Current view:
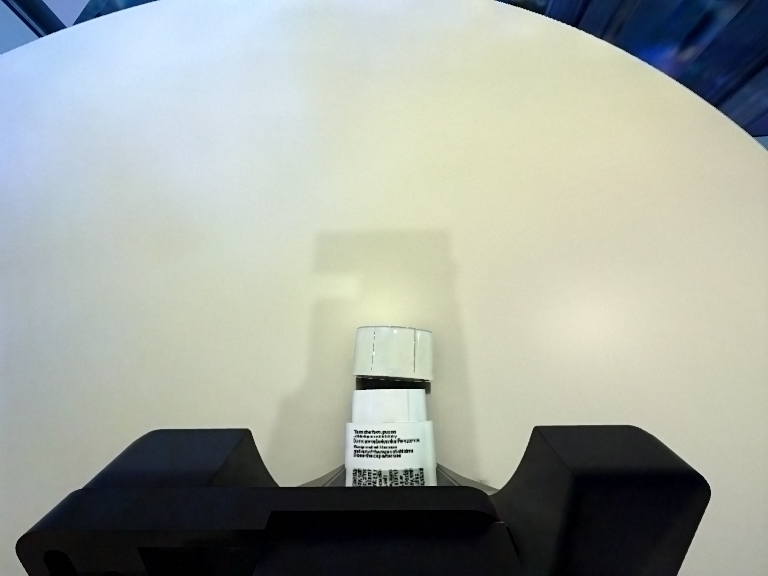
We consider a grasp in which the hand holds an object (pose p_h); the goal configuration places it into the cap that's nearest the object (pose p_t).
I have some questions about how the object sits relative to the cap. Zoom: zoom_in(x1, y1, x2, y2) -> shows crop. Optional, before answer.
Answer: zoom_in(290, 330, 460, 500)
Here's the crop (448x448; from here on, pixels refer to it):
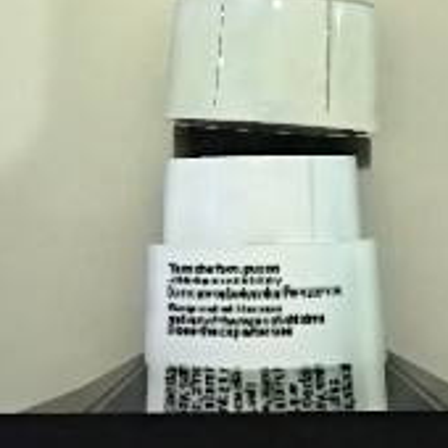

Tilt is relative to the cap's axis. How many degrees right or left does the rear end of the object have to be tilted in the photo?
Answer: 5° left.

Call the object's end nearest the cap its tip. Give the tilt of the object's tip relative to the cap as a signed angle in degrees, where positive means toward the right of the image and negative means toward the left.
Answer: -5°

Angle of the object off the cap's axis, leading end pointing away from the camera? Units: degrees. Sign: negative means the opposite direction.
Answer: 2

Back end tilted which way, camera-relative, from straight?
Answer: Toward the camera.

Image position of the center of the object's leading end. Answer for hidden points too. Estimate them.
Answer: (260, 159)

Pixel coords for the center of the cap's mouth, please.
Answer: (269, 127)

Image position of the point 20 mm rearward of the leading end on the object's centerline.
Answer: (263, 267)

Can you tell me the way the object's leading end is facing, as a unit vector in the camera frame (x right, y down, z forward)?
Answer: [-0.02, -0.91, 0.42]

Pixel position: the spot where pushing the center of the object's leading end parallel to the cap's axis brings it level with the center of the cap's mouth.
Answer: (262, 127)

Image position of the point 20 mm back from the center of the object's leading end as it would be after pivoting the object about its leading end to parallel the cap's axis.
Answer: (255, 266)
